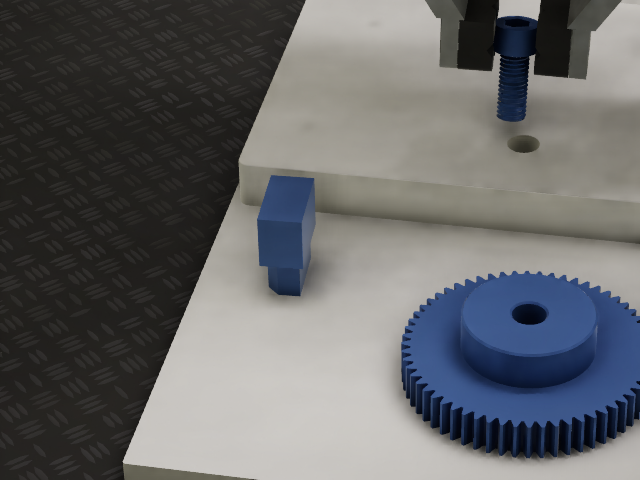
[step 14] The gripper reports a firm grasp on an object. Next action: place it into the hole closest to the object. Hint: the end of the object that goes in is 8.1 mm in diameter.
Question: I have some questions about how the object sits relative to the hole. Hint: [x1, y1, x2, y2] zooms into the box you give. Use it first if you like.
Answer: [380, 0, 590, 210]
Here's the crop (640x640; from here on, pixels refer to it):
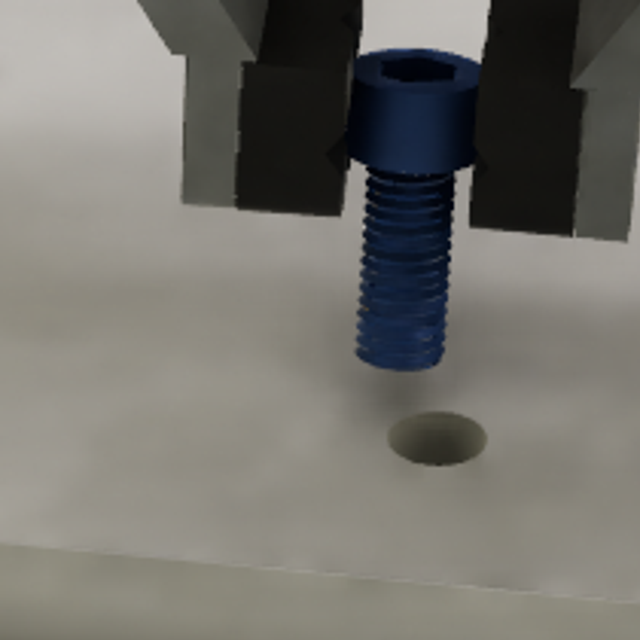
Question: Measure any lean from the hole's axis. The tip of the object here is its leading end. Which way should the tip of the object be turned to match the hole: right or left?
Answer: Right
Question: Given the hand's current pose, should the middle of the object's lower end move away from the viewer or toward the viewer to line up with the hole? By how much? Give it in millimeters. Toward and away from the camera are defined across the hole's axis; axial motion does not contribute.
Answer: toward, 7 mm
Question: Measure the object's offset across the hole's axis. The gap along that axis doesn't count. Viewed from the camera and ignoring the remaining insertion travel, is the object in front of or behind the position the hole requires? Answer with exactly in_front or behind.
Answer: behind
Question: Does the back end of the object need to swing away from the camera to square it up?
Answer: No
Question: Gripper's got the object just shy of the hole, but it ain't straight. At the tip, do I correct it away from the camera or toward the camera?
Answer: Away
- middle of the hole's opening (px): (437, 437)
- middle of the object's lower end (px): (399, 356)
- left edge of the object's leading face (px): (353, 354)
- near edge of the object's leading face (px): (399, 373)
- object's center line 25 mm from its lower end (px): (416, 97)
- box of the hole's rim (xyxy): [388, 410, 486, 464]
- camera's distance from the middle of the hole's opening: 63.9 cm
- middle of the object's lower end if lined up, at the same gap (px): (438, 401)
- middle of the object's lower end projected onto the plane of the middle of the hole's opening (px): (398, 392)
